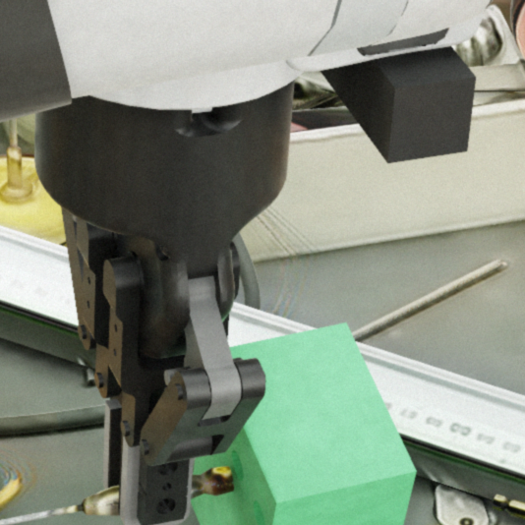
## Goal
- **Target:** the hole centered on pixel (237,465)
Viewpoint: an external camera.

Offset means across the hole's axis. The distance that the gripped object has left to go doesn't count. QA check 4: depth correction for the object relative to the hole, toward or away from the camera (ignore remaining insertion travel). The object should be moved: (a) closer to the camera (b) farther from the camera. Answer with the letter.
a

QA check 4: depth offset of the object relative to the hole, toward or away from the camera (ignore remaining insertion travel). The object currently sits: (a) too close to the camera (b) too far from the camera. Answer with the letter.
b

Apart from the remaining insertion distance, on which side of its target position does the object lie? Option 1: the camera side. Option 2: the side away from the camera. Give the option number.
2

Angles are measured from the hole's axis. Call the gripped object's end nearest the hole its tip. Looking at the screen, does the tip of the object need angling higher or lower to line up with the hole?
Higher

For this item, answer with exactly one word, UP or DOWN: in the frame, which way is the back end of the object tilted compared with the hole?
UP

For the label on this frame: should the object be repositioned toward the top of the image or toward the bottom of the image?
Top
